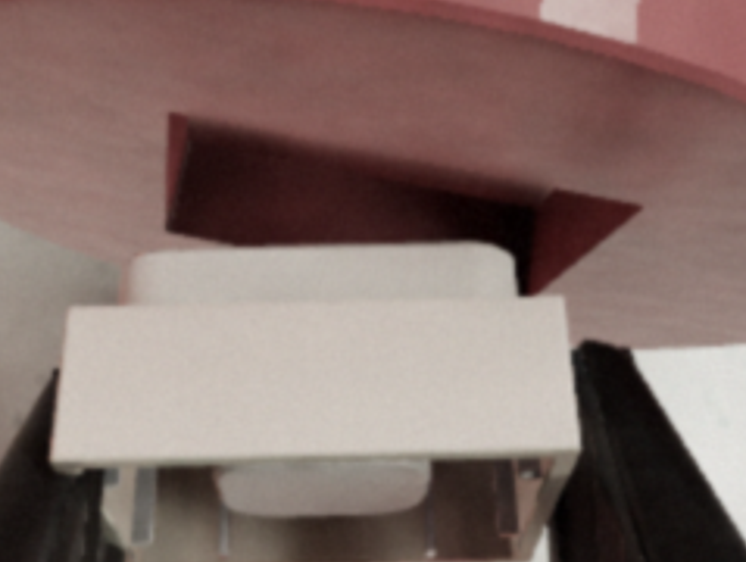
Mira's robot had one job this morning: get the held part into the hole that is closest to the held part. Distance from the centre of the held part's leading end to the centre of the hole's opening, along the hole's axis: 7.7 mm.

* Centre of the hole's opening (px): [373, 220]
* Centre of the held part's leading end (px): [322, 315]
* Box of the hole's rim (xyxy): [165, 111, 645, 302]
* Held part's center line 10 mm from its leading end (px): [322, 455]
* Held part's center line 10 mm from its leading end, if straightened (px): [298, 457]
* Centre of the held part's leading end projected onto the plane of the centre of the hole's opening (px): [338, 215]
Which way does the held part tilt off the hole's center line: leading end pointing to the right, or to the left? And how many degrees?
10° left
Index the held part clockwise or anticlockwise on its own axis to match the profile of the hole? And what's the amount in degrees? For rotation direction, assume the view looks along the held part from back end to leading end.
9° clockwise
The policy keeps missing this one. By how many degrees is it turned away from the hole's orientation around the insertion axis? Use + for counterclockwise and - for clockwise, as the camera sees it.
9°
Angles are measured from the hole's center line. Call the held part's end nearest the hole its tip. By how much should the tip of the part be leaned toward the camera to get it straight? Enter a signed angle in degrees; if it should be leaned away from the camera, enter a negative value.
9°
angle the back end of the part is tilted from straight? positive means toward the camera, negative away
+9°
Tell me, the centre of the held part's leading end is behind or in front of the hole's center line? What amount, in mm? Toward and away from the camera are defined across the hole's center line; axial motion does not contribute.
0 mm
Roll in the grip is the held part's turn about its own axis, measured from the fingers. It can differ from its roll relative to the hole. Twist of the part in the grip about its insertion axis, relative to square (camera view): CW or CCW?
CCW
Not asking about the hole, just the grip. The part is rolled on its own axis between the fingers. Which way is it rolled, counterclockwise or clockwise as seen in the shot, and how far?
Counterclockwise, 2°
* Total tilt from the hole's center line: 13°
